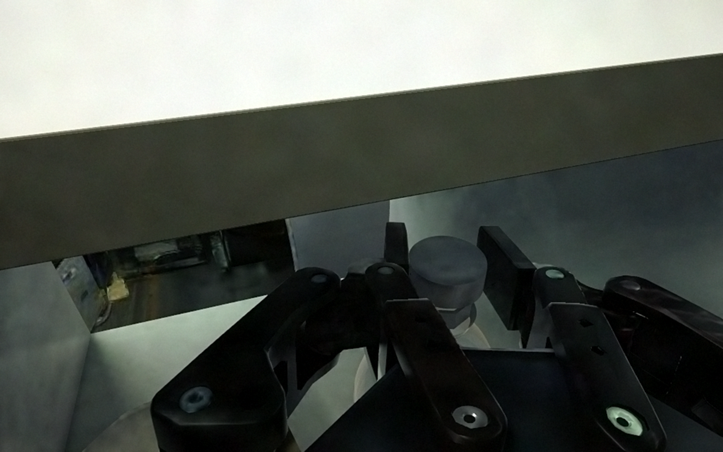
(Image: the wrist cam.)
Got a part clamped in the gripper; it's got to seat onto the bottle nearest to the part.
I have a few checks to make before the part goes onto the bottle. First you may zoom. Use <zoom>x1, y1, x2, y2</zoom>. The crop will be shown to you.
<zoom>390, 230, 510, 350</zoom>
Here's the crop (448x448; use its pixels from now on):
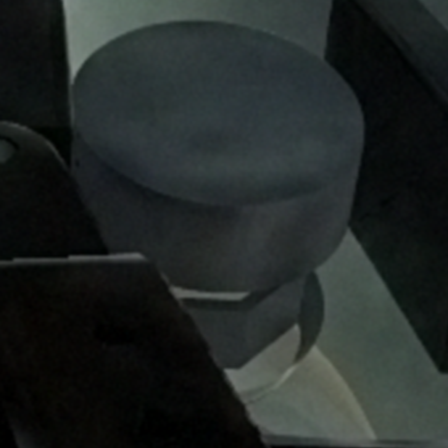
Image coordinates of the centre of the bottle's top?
(191, 229)
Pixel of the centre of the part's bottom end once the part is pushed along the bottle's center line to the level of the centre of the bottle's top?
(202, 202)
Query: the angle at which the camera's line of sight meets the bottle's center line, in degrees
47°
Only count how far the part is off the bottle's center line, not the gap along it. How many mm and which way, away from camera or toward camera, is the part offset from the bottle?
4 mm away from the camera.
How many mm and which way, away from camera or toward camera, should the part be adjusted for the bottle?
4 mm toward the camera.
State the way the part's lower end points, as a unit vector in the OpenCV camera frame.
[0.01, 0.82, 0.58]
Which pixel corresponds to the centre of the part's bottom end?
(203, 192)
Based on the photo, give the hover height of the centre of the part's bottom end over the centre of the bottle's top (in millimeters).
1 mm
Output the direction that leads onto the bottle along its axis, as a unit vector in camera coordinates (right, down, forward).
[0.01, 0.82, 0.58]
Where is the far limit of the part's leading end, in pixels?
(214, 104)
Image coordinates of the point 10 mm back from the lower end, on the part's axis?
(214, 113)
